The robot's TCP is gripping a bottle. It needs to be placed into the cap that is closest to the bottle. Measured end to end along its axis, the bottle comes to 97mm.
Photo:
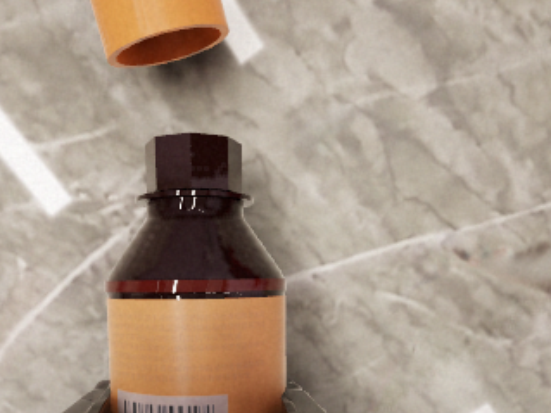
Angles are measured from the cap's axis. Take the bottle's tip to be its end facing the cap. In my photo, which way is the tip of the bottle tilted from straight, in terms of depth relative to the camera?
Away from the camera
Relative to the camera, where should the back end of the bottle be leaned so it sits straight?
Away from the camera
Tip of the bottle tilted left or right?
Right
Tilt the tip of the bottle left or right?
Left
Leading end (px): [193, 143]
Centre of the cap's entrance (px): [168, 47]
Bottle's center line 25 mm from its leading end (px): [195, 249]
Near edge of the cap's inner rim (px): [164, 32]
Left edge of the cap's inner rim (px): [116, 61]
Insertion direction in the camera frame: [-0.25, -0.93, -0.28]
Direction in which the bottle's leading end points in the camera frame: [-0.01, -0.99, -0.11]
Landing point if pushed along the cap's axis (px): [168, 49]
